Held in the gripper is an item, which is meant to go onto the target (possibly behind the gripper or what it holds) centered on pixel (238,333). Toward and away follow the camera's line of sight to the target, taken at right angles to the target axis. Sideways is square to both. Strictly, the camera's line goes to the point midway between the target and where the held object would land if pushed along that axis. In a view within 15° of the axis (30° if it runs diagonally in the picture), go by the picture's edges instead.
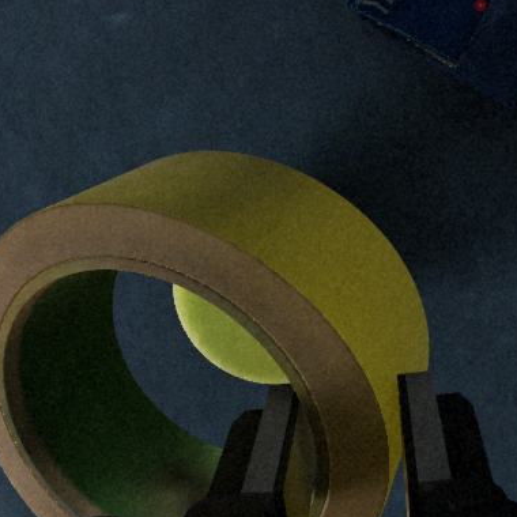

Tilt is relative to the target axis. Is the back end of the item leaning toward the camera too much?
Yes
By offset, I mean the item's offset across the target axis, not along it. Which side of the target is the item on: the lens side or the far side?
the lens side
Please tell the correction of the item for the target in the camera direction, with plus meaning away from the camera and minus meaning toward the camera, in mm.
+3.4 mm
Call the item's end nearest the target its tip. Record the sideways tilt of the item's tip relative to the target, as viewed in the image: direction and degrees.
Right, 3.6°
